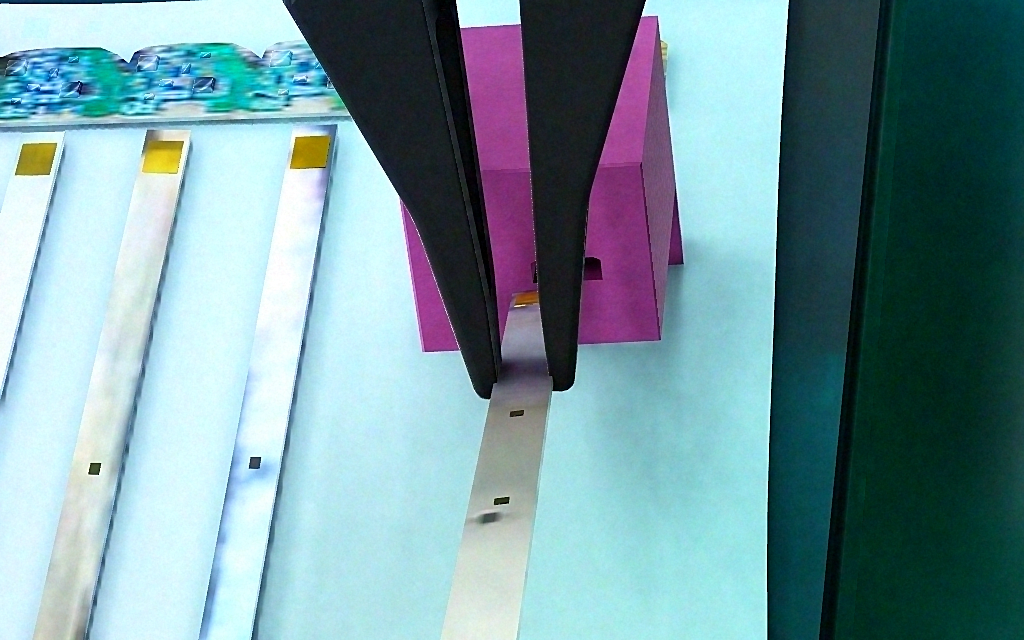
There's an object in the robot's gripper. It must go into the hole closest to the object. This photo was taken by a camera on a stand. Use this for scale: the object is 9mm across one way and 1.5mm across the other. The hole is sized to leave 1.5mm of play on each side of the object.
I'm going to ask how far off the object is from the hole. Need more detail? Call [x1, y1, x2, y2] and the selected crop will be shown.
[450, 220, 640, 410]
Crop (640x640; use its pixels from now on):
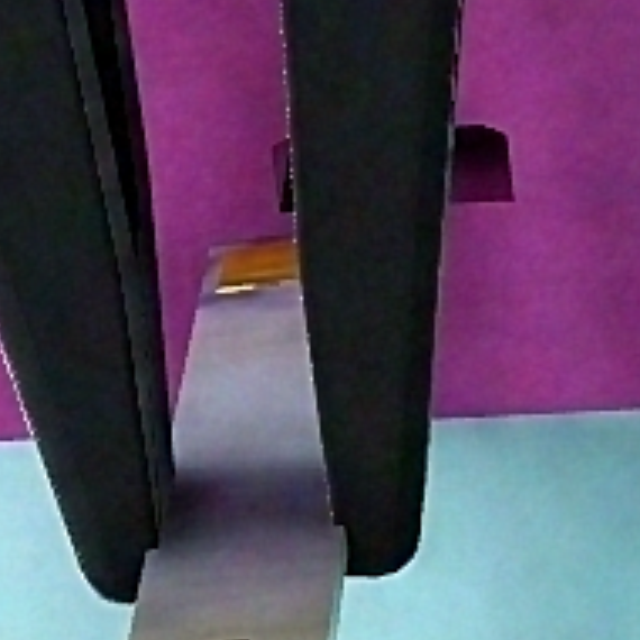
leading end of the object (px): (299, 245)
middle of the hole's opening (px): (392, 168)
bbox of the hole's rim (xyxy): [269, 123, 514, 213]
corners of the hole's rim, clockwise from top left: (269, 136), (505, 123), (514, 200), (279, 213)
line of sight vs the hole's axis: 32°
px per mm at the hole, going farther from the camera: 16.7
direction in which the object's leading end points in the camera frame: [0.04, -0.20, 0.98]
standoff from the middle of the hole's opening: 3 mm
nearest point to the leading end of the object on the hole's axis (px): (387, 199)
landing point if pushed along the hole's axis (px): (304, 214)
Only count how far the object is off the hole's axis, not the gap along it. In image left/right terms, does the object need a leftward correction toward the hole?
No
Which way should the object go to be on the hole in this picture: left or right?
right
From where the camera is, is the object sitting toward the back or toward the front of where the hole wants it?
back
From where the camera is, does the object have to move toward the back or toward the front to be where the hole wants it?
front
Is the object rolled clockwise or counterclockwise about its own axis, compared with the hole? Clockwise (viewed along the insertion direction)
counterclockwise
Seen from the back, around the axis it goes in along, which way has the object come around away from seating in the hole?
Counterclockwise
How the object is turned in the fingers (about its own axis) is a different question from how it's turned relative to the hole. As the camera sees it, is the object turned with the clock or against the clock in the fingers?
against
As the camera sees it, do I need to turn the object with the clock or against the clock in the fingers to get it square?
with
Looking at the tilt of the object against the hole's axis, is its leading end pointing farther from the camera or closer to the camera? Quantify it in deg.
20° farther
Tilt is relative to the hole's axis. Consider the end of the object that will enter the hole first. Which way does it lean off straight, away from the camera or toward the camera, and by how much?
Away from the camera, 20°
